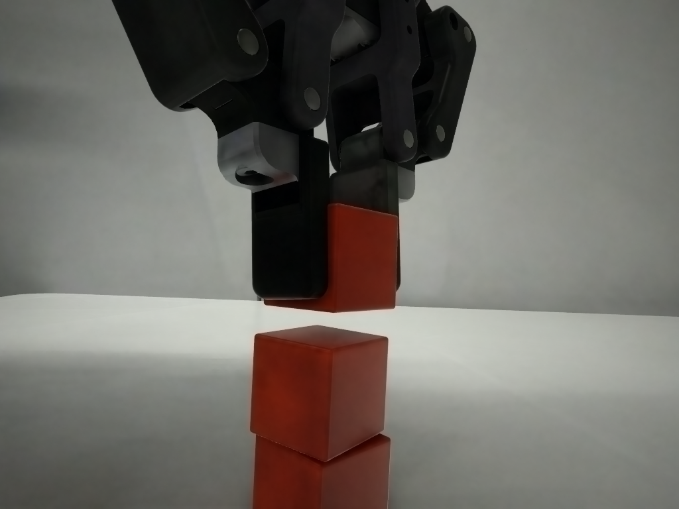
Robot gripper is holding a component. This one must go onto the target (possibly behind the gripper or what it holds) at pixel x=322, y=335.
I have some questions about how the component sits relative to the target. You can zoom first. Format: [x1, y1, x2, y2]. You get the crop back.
[180, 90, 470, 380]
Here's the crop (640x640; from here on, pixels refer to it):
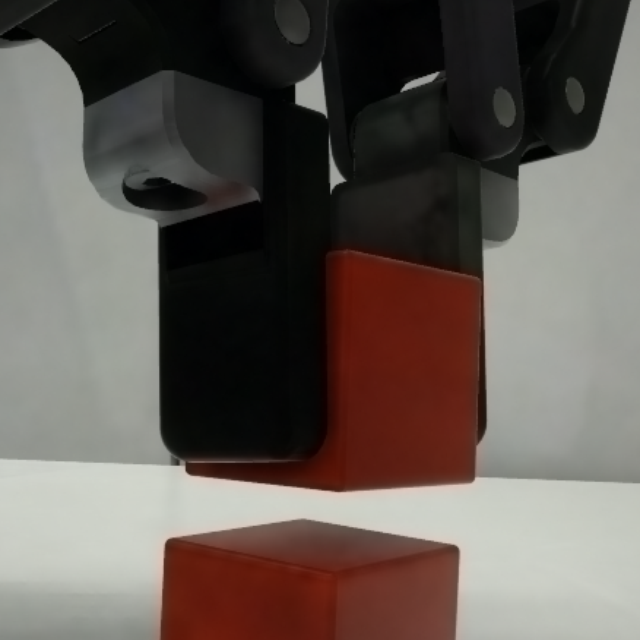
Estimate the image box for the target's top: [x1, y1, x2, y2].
[160, 516, 464, 574]
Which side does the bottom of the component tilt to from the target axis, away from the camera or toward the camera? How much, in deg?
2.4° toward
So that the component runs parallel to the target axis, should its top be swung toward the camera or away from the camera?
toward
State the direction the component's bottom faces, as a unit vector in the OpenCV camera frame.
[-0.03, 1.00, -0.04]
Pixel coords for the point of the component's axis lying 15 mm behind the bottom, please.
(335, 356)
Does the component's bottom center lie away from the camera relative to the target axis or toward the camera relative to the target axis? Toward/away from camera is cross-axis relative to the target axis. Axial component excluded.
away
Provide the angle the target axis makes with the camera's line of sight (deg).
79.8
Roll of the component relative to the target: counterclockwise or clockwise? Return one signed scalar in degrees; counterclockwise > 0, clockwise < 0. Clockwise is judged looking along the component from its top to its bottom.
-4.0
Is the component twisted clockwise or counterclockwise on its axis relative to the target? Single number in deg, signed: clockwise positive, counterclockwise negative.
4.0
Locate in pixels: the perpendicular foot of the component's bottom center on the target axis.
(318, 481)
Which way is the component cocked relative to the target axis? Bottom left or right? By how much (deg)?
0.7° right
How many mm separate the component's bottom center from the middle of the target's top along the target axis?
7.1 mm
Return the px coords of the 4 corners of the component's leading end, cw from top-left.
(181, 475), (325, 469), (478, 484), (339, 493)
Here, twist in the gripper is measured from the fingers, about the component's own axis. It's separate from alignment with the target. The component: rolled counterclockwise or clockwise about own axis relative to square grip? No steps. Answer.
counterclockwise
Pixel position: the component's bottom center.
(331, 479)
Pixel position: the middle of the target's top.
(315, 541)
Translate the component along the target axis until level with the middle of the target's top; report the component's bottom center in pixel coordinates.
(328, 538)
